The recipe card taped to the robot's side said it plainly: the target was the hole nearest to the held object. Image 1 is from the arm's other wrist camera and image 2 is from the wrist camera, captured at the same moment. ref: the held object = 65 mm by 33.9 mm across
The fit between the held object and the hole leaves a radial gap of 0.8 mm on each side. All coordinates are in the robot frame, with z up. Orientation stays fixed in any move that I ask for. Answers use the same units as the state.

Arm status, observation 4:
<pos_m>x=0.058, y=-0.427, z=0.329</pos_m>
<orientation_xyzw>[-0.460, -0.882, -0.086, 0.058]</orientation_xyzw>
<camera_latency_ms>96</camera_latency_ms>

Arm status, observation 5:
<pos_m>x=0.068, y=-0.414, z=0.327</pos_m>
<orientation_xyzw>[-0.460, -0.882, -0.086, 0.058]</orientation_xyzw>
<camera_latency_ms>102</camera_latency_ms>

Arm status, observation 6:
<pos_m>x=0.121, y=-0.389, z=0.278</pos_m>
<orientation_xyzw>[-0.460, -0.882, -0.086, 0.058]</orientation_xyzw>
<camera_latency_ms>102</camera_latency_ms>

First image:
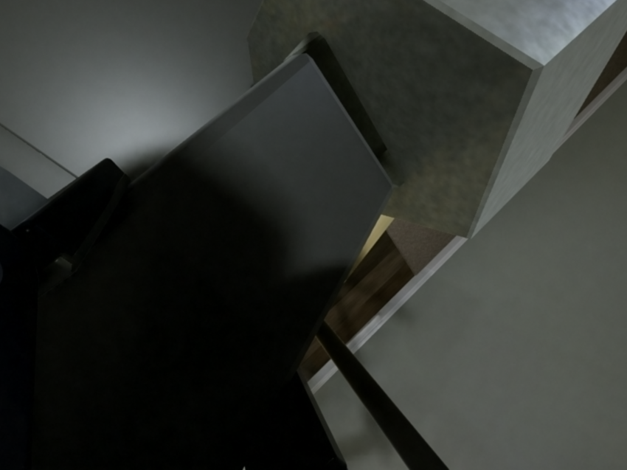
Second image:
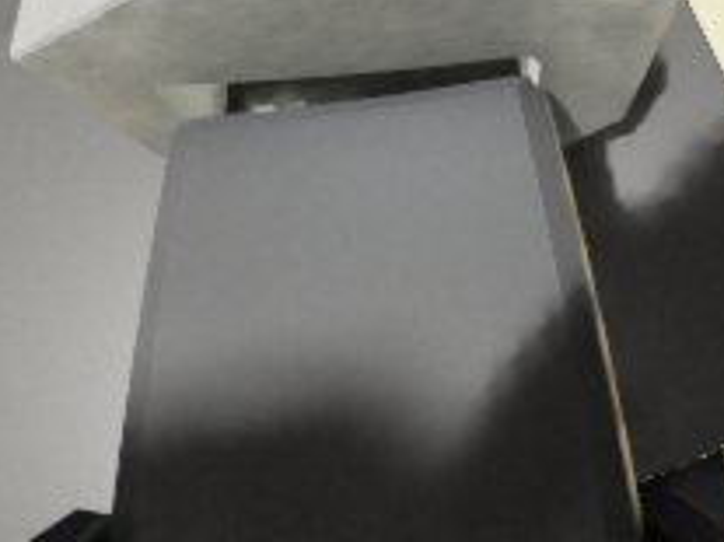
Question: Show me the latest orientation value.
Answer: [-0.460, -0.882, -0.086, 0.058]

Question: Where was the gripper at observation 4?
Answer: x=0.058, y=-0.427, z=0.329
